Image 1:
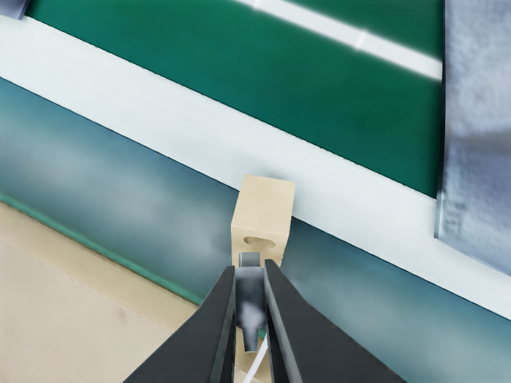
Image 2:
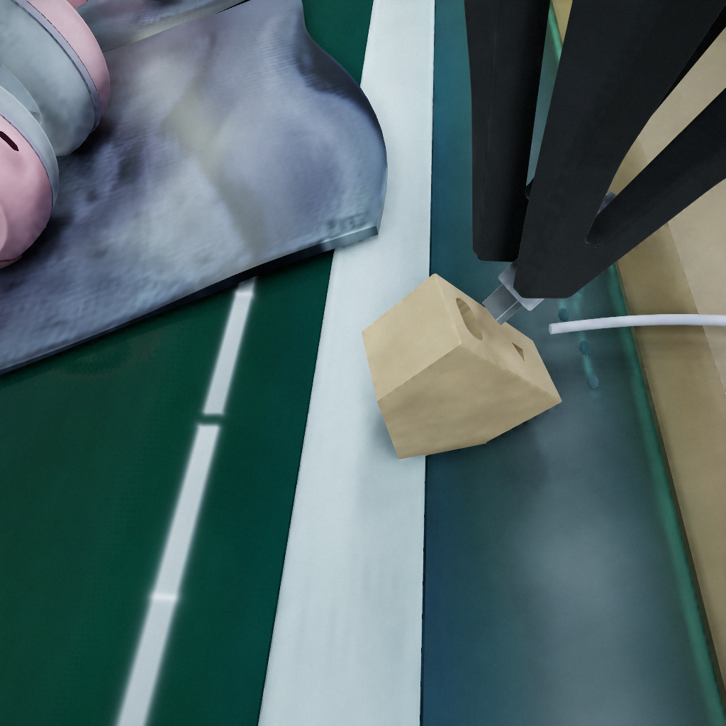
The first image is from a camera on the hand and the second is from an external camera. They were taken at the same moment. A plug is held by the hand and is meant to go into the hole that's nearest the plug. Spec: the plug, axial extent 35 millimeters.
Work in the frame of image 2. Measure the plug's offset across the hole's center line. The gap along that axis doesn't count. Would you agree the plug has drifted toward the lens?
Yes

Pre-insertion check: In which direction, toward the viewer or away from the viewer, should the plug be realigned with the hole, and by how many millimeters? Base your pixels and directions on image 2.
Away from the viewer, 2.3 mm

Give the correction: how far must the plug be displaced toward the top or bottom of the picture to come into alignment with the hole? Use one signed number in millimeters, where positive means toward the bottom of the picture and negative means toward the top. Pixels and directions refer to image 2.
-2.1 mm

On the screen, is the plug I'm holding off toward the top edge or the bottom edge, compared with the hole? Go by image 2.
bottom

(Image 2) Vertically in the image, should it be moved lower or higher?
Higher

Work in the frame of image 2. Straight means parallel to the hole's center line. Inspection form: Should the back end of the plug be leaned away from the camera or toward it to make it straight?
The back end should be leaned 9° toward the camera.

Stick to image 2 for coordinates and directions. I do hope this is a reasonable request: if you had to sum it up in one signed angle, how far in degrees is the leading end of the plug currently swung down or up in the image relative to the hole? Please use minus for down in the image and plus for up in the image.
-8°

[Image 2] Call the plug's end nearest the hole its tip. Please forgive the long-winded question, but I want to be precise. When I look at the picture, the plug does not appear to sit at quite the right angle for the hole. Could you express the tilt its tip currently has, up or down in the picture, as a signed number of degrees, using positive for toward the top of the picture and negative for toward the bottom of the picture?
-8°
